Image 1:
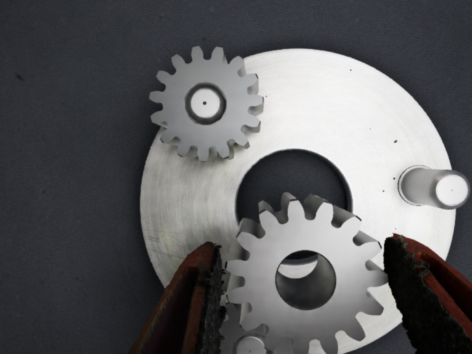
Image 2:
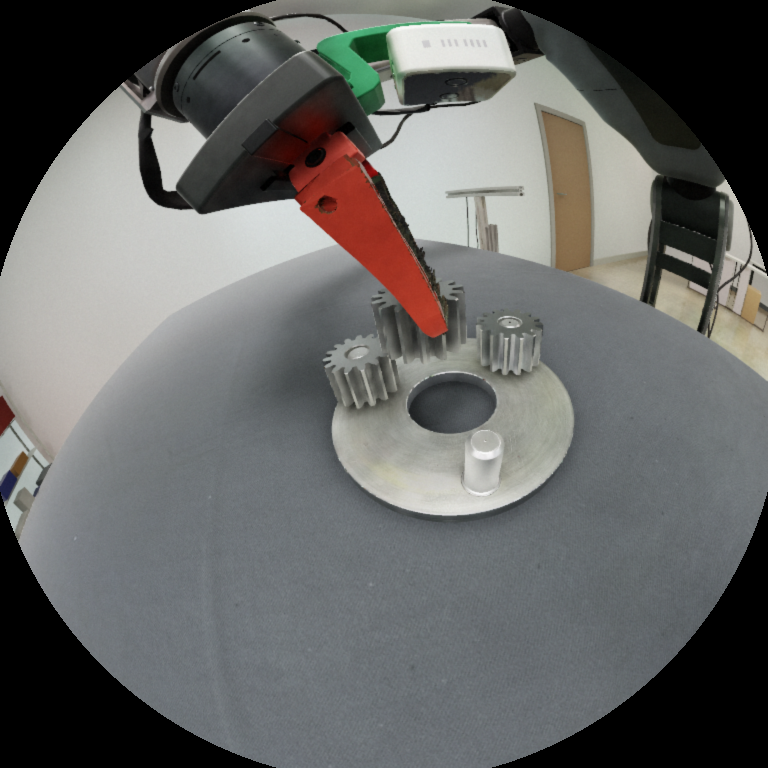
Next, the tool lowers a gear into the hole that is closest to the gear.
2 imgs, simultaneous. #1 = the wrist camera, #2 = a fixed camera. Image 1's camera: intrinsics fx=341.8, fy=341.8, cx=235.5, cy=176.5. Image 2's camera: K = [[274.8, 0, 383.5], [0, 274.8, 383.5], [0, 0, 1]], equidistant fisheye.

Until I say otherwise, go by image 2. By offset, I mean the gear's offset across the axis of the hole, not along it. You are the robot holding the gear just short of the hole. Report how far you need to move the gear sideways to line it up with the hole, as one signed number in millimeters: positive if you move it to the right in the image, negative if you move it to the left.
+11 mm
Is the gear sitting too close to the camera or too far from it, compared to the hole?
Too far
